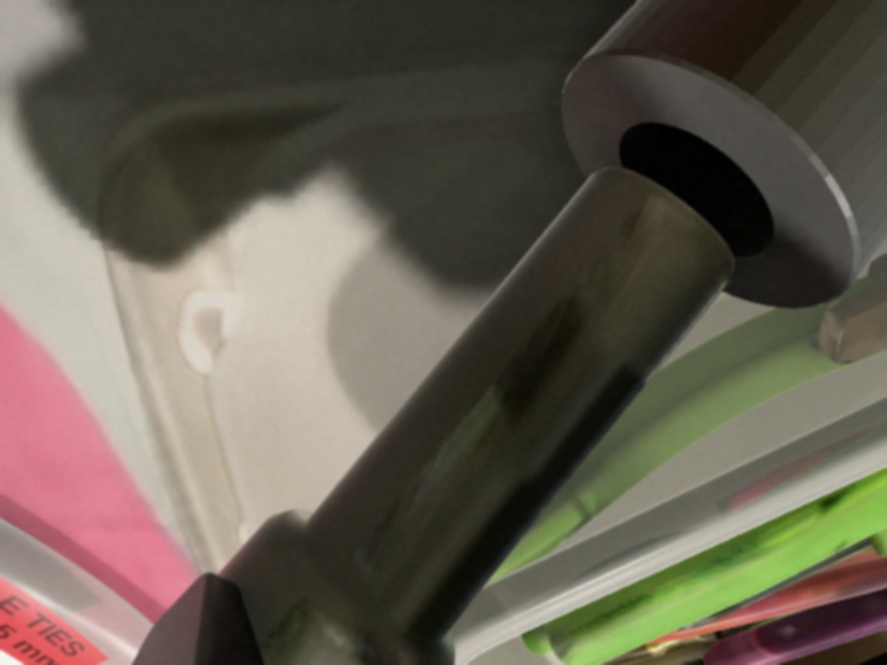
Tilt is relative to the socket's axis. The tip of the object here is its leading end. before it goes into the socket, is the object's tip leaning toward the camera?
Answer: yes
